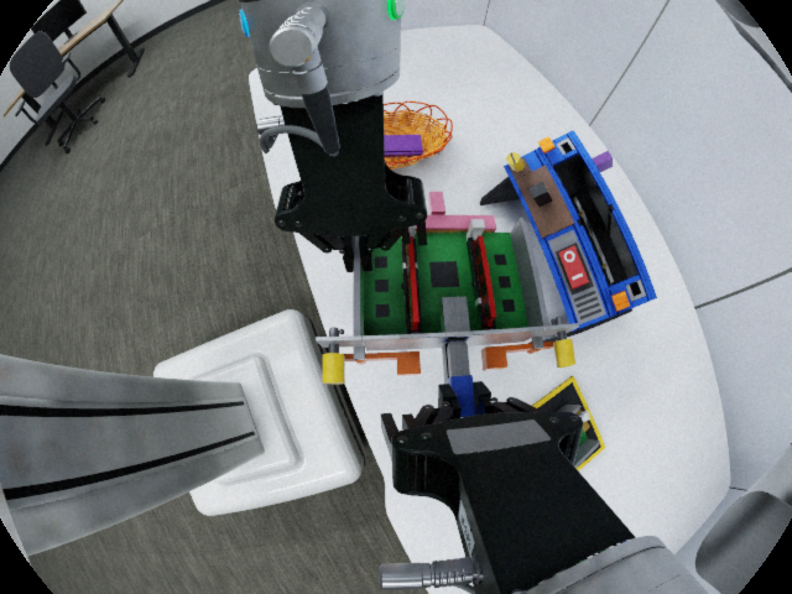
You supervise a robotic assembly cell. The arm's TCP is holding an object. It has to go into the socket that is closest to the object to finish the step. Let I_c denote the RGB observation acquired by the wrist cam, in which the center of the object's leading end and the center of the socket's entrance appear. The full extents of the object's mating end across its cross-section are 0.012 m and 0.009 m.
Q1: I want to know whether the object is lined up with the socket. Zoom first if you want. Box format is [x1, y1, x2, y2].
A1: [380, 300, 510, 430]
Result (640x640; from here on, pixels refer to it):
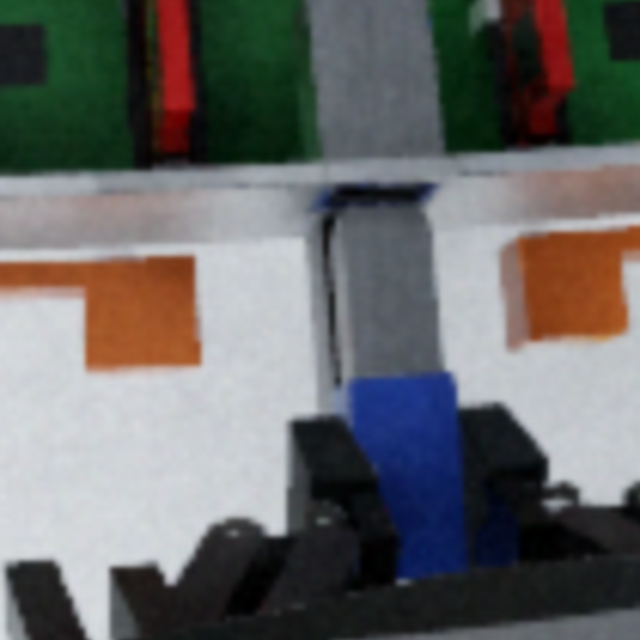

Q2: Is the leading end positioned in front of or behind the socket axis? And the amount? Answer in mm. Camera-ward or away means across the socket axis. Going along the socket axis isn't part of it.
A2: Hard to tell from this view: probably between 16.0 mm in front and 1.0 mm behind. I'd look again from closer, or from another side.

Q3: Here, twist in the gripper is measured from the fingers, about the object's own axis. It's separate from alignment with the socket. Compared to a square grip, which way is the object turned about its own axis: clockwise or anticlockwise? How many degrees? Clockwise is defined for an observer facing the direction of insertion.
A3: Can't tell exactly from this view: probably between 23 degrees clockwise and 10 degrees anticlockwise. I'd look again from closer, or from another side.

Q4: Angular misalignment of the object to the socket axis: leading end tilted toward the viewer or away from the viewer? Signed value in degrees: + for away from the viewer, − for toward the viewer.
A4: 1

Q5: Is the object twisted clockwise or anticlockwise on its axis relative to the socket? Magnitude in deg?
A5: Hard to tell from this view: somewhere between 24 degrees clockwise and 8 degrees anticlockwise. A closer look or another angle would help.

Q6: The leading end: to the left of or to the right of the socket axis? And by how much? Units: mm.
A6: Left, 0.1 mm

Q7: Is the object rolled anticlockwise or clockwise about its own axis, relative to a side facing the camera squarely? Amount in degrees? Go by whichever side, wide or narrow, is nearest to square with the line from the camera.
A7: Unclear from this view: somewhere between 20 degrees clockwise and 12 degrees anticlockwise. I'd look again from closer, or from another side.

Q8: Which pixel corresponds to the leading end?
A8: (377, 210)

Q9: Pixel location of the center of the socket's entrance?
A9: (377, 196)

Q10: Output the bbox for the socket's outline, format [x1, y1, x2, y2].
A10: [324, 185, 432, 206]

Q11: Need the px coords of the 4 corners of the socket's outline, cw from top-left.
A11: (336, 190), (432, 185), (415, 202), (324, 206)

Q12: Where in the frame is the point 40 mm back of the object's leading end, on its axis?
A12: (401, 510)

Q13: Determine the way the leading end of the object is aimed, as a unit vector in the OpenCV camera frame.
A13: [-0.04, -0.93, 0.37]

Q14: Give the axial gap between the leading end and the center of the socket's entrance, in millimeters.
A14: 2.7 mm

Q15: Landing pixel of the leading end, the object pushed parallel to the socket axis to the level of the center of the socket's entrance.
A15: (376, 190)

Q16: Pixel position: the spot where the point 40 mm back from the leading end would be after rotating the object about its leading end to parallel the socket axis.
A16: (400, 510)

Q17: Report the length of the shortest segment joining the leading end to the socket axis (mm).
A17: 4.0 mm
